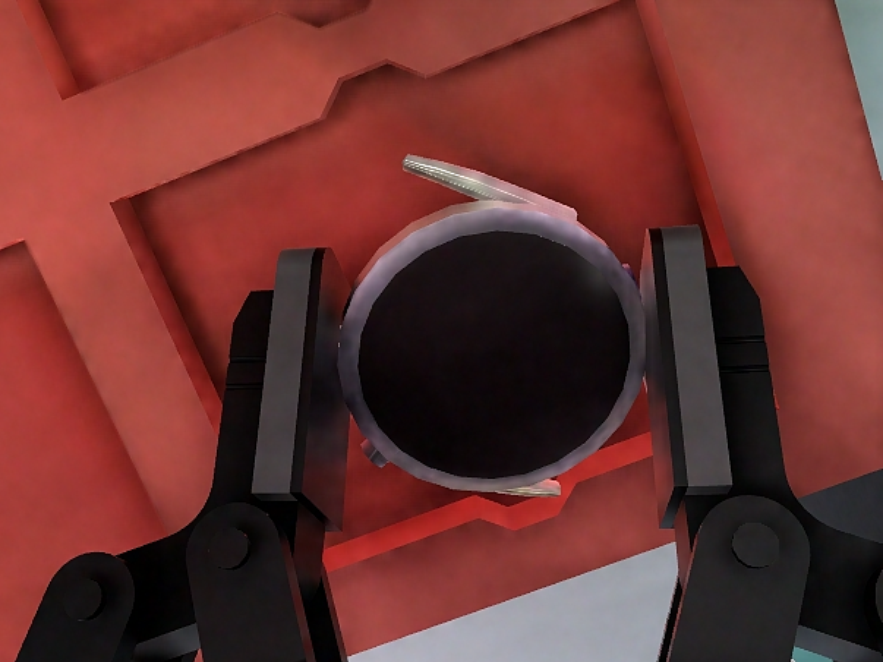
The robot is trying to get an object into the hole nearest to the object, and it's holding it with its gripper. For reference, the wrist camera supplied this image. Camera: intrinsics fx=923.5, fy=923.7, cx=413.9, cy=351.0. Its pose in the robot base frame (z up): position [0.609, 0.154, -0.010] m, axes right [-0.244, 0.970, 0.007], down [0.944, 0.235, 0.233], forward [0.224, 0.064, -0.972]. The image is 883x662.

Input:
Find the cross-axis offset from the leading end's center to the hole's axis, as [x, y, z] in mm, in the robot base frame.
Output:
[-1.1, -5.1, 0.0]
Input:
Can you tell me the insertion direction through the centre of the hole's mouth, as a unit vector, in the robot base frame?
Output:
[0.00, 0.00, -1.00]
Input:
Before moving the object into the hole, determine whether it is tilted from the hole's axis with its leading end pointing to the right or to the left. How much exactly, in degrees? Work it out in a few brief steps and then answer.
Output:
Leading end at x=486, y=333
10 mm back along its center line: x=494, y=361
If it were straight, that would be at x=491, y=348
The difference has a component of 2.7 px to the right
At about 6.8 px/mm, that's 2.7 / 6.8 = 0.4 mm
Its rear end leans asin(0.4 / 10) = 2° that way, so its leading end points to the left
So: left, 2°
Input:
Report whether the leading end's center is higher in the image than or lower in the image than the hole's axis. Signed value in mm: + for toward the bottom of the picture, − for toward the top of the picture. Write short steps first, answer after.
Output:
Leading end at x=486, y=333, hole at x=454, y=309
Gap along the axis ≈ 8.3 mm
Pushed straight in, it lands at x=482, y=323
Its miss has a component of 13.9 px toward the bottom of the picture
Scale that way ≈ 5.93 px/mm
Offset = 13.9 / 5.93 = 2.3 mm
So: 2.3
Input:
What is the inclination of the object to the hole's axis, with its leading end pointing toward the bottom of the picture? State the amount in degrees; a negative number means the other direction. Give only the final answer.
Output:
-11
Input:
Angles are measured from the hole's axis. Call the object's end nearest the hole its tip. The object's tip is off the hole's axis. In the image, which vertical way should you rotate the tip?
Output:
Down
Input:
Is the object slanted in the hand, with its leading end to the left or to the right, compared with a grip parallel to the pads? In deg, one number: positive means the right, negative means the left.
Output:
-10
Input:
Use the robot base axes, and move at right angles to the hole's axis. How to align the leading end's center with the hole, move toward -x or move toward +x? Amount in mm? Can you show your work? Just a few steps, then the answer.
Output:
Move to the right ≈ -4.7 mm, along [-0.24, 0.97, 0.00]
Move toward the bottom of the picture ≈ -2.3 mm, along [0.97, 0.24, 0.00]
x: -4.7 × -0.24 + -2.3 × 0.97 = -1.1 mm
So: -x, 1.1 mm
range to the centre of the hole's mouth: 15.3 cm
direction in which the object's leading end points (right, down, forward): [-0.05, -0.42, 0.91]
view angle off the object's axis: 25°
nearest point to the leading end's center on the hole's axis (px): x=456, y=319
